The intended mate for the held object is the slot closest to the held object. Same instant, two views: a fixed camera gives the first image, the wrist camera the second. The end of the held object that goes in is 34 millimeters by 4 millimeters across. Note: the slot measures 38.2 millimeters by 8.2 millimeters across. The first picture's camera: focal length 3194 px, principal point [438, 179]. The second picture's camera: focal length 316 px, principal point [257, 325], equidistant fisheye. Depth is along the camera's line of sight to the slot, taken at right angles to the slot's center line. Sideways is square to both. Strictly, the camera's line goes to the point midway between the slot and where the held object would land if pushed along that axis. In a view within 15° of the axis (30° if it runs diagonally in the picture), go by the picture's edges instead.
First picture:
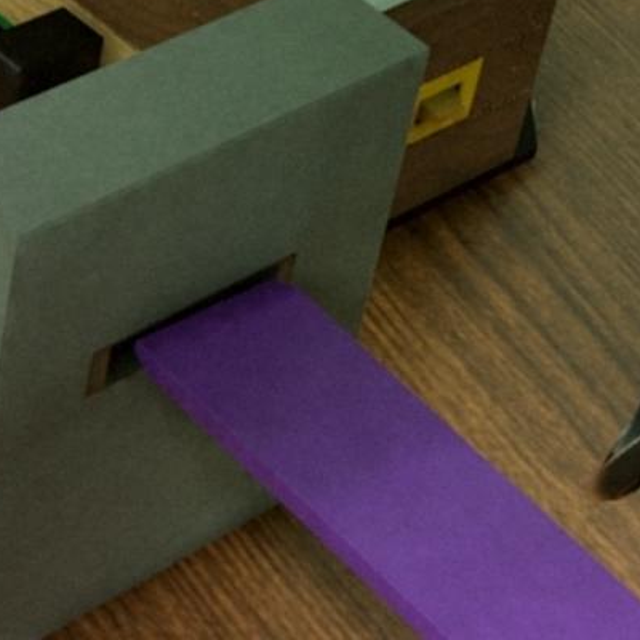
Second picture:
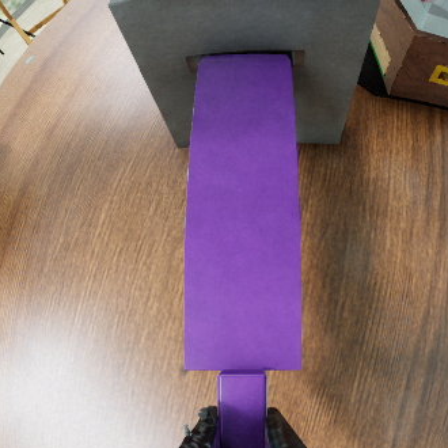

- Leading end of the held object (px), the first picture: [204, 311]
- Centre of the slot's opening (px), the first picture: [193, 323]
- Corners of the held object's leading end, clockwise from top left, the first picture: [134, 339], [276, 274], [272, 285], [130, 350]
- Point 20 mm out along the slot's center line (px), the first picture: [277, 392]
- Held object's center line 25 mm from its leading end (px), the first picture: [308, 408]
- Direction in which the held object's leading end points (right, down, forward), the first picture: [-0.69, -0.60, 0.40]
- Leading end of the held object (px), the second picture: [244, 55]
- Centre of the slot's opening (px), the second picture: [245, 59]
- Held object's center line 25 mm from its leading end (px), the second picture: [243, 100]
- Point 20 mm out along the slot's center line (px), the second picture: [244, 91]
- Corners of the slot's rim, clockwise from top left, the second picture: [195, 56], [294, 51], [293, 66], [199, 70]
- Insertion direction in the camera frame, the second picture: [0.00, -1.00, 0.07]
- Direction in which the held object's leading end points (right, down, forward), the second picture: [0.00, -1.00, -0.02]
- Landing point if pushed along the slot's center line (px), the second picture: [245, 53]
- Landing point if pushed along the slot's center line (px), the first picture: [197, 306]
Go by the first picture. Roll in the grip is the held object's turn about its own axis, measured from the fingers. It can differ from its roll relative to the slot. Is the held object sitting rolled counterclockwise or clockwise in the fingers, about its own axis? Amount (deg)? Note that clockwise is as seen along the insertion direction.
1° counterclockwise
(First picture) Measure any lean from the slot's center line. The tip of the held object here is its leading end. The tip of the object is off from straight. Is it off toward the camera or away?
toward
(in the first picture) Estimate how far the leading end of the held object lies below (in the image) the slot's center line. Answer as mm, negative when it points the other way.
-3
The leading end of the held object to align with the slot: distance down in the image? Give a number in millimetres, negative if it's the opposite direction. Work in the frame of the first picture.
3
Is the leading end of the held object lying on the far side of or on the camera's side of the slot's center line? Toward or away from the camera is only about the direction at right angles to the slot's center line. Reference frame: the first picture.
Camera's side
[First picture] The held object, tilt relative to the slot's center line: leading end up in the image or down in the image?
Up
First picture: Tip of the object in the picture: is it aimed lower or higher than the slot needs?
higher
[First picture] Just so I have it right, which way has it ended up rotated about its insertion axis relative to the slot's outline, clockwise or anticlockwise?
Clockwise
